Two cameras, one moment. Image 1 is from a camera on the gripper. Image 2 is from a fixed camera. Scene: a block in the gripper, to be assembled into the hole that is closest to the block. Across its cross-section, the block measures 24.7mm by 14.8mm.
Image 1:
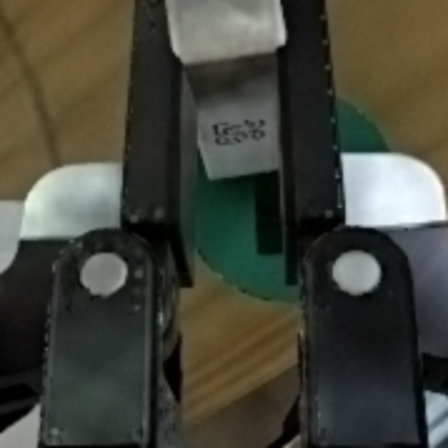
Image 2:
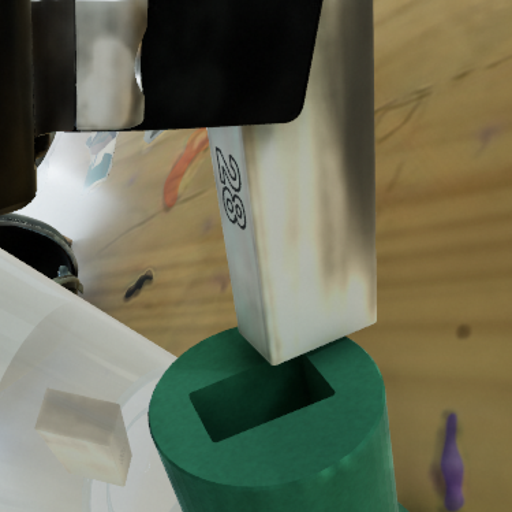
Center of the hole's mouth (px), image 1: [292, 193]
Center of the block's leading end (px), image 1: [235, 120]
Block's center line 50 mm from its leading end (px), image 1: [225, 38]
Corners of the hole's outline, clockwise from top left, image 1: [252, 136], [325, 132], [331, 251], [256, 255]
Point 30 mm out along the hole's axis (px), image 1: [300, 178]
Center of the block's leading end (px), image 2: [305, 328]
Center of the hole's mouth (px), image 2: [258, 394]
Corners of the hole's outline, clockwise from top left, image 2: [187, 394], [299, 348], [337, 393], [213, 444]
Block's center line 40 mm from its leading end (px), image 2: [290, 153]
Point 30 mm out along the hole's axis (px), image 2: [227, 275]
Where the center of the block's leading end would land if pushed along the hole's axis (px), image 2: [306, 333]
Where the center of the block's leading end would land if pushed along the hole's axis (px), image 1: [235, 121]
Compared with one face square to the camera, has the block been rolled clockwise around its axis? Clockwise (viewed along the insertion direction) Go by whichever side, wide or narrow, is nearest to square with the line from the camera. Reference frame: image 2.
No
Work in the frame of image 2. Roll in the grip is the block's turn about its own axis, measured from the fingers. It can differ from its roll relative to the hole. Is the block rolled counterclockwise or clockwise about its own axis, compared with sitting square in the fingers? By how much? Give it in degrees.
Counterclockwise, 7°
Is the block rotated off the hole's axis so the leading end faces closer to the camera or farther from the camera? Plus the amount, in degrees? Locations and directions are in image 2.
Closer, 2°
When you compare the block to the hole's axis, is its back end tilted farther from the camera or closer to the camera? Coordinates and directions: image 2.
Farther
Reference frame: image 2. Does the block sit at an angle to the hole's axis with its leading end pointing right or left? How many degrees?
Left, 5°
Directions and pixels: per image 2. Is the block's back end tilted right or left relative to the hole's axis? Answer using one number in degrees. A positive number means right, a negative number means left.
5
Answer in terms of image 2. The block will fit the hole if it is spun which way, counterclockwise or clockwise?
clockwise
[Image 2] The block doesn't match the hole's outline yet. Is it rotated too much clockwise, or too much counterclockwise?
It's rotated too much counterclockwise.
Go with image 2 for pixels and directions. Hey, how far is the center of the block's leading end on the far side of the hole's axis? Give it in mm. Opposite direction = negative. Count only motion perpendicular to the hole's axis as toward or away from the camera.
16
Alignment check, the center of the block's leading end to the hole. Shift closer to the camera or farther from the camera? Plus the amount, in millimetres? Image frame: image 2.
Closer, 16 mm
